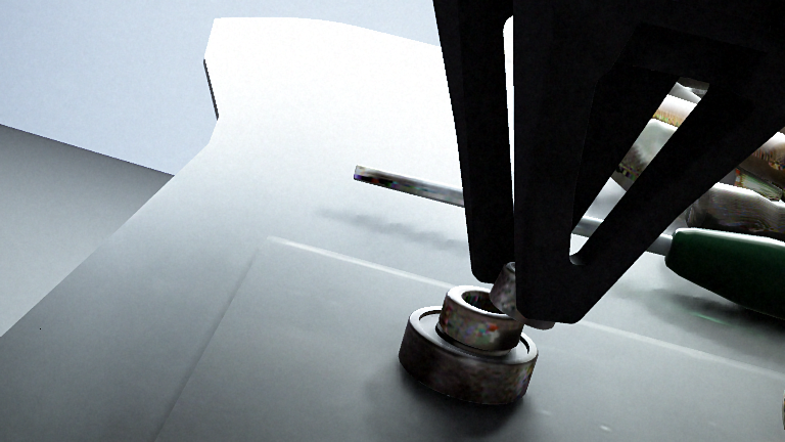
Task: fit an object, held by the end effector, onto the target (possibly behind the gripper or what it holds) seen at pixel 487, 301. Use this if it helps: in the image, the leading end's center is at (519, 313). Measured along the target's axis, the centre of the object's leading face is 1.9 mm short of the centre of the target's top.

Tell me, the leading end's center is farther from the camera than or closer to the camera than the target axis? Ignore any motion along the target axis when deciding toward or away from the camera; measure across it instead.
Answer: closer

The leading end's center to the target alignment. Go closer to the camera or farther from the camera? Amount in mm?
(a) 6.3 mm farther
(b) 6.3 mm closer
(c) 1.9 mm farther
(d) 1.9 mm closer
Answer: a

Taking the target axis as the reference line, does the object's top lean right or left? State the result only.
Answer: right

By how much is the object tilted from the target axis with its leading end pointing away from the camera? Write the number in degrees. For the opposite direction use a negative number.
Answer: -5.4

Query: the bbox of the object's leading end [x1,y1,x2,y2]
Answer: [487, 295, 551, 332]

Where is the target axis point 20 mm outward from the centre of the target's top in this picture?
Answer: (511, 220)

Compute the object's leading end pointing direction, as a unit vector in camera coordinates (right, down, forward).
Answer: [-0.43, 0.88, 0.22]

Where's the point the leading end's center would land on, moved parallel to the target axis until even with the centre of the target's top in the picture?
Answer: (517, 321)
